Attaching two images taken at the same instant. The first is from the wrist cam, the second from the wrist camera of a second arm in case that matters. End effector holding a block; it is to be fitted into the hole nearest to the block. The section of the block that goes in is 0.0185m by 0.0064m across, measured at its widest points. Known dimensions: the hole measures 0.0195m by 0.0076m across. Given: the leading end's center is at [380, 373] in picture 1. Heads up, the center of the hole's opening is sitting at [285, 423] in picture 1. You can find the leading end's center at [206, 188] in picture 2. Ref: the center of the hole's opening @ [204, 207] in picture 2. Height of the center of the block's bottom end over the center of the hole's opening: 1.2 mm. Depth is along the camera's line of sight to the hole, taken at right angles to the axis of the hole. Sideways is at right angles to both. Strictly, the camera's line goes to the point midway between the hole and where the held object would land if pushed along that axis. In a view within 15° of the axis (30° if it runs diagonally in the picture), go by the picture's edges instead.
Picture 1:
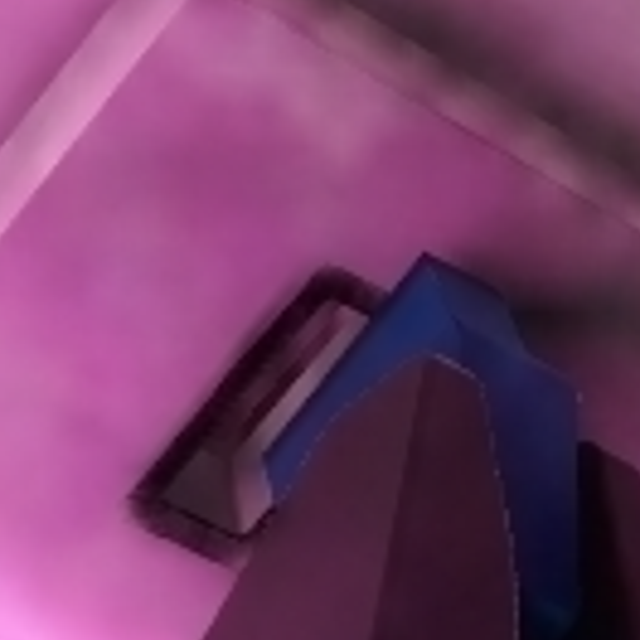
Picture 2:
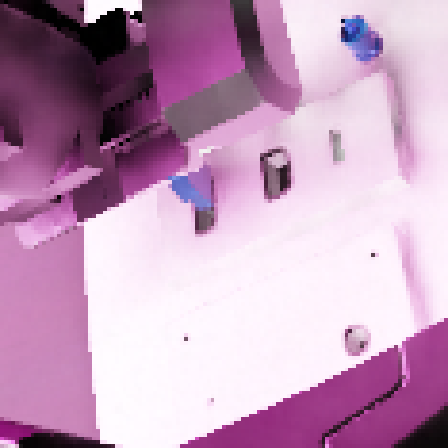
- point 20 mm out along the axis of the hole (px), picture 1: [335, 631]
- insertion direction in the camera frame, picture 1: [-0.16, -0.44, 0.88]
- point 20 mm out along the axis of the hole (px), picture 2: [175, 185]
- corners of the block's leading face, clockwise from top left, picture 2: [198, 172], [210, 166], [213, 205], [201, 211]
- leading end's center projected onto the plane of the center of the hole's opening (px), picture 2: [207, 189]
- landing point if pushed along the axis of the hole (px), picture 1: [377, 363]

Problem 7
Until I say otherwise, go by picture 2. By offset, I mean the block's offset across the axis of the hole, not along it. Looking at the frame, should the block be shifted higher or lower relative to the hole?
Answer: Lower

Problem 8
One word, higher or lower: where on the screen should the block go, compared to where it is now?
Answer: lower

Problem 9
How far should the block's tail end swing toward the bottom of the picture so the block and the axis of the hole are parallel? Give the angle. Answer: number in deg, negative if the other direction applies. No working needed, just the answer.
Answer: 1

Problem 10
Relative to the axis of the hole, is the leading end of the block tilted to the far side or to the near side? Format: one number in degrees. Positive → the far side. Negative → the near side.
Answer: -1

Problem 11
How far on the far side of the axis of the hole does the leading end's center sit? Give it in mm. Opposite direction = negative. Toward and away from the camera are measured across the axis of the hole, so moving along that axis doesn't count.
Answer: 4

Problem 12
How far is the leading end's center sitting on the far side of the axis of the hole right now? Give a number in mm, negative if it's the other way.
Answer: 4

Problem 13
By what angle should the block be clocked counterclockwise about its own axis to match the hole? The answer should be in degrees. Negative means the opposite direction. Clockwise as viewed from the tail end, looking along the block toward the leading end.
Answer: -1

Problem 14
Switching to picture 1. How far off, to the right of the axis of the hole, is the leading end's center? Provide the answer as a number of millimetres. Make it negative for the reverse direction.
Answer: 7

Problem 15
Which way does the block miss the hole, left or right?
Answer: right
